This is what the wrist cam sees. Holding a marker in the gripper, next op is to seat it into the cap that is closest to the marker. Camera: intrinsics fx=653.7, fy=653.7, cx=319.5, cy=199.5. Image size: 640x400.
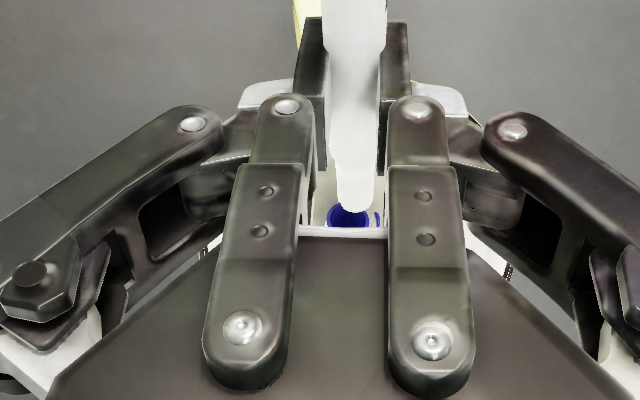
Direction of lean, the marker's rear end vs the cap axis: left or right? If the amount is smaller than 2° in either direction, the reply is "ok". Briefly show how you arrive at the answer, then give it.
Leading end at (355, 197)
50 mm back along its center line: (354, 104)
If it were straight, that would be at (380, 103)
The difference has a component of 24.2 px left
At about 3.69 px/mm, that's 24.2 / 3.69 = 6.6 mm
Its rear end leans asin(6.6 / 50) = 8° that way, so its leading end points right
Answer: left
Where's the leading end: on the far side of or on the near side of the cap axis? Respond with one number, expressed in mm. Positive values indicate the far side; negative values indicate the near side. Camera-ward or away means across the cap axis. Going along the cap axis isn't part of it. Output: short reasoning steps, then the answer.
Leading end at (355, 197), cap at (347, 220)
Gap along the axis ≈ 19.7 mm
Pushed straight in, it lands at (348, 224)
Its miss has a component of 4.4 px to the near side
Scale that way ≈ 2.4 px/mm
Offset = 4.4 / 2.4 = 1.8 mm
Answer: -1.8
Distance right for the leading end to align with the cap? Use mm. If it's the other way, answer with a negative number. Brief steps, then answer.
Leading end at (355, 197), cap at (347, 220)
Gap along the axis ≈ 19.7 mm
Pushed straight in, it lands at (348, 224)
Its miss has a component of 1.3 px right
Scale that way ≈ 2.75 px/mm
Offset = 1.3 / 2.75 = 0.5 mm
Answer: -0.5
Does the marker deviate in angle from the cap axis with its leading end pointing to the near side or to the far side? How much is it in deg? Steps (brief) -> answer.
Leading end at (355, 197)
50 mm back along its center line: (354, 104)
If it were straight, that would be at (380, 103)
The difference has a component of 6.6 px to the near side
At about 2.87 px/mm, that's 6.6 / 2.87 = 2.3 mm
Its rear end leans asin(2.3 / 50) = 3° that way, so its leading end points to the far side
Answer: 3° to the far side
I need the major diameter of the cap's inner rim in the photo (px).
36
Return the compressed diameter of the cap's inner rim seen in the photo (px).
31
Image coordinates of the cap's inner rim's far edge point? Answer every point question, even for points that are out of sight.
(351, 204)
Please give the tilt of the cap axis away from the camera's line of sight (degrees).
30
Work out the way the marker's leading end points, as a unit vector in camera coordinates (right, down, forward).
[0.05, 0.50, 0.87]
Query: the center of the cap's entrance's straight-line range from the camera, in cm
23.8 cm
